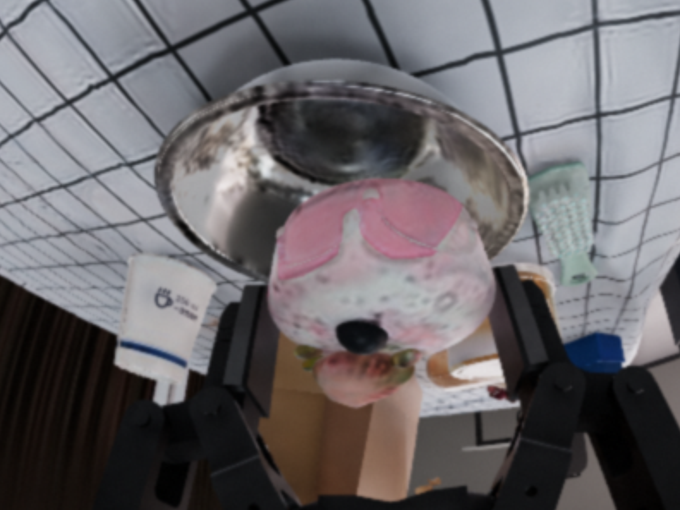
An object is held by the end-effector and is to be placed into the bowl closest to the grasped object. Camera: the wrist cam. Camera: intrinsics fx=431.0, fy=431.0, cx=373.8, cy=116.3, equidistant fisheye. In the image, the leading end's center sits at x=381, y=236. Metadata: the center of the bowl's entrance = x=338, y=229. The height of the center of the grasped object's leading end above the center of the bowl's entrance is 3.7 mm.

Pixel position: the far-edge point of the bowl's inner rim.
x=340, y=294
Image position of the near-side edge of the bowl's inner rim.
x=334, y=95
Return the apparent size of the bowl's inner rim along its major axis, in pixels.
352
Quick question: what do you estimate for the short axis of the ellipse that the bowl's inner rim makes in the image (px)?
196
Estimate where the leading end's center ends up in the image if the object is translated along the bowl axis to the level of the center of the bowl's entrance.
x=381, y=227
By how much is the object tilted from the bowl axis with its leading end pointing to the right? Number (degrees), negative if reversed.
-3.6
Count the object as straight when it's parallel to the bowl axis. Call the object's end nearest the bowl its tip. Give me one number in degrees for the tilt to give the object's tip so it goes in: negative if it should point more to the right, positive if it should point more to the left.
-3.6°
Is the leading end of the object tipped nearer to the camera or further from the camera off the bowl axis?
Further
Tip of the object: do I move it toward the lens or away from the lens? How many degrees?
Toward the lens, 5.0°
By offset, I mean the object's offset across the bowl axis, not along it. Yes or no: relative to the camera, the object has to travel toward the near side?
No
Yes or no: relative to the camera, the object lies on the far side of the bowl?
No
